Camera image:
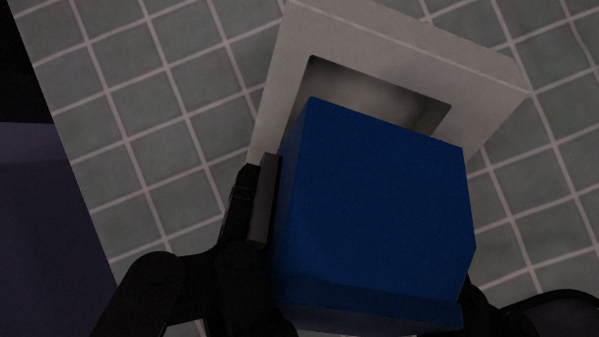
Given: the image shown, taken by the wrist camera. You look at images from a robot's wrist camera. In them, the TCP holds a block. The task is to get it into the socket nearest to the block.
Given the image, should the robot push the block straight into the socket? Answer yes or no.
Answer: No. Swing the block's rear end 12.7° toward the viewer, pivoting on its leading end. Roll it 5.2° anticlockwise, as seen from its rear end. Move the block 5 mm away from the viewer. Then push it straight in.
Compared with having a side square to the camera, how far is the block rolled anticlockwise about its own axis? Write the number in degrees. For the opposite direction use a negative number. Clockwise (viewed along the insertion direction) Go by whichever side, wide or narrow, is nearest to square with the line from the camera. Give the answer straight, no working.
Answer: -23.7
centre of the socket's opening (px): (356, 133)
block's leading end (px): (355, 161)
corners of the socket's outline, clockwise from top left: (310, 53), (453, 105), (390, 190), (275, 156)
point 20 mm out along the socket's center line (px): (354, 164)
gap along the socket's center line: 22 mm
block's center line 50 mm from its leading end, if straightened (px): (346, 279)
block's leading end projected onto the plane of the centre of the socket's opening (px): (357, 126)
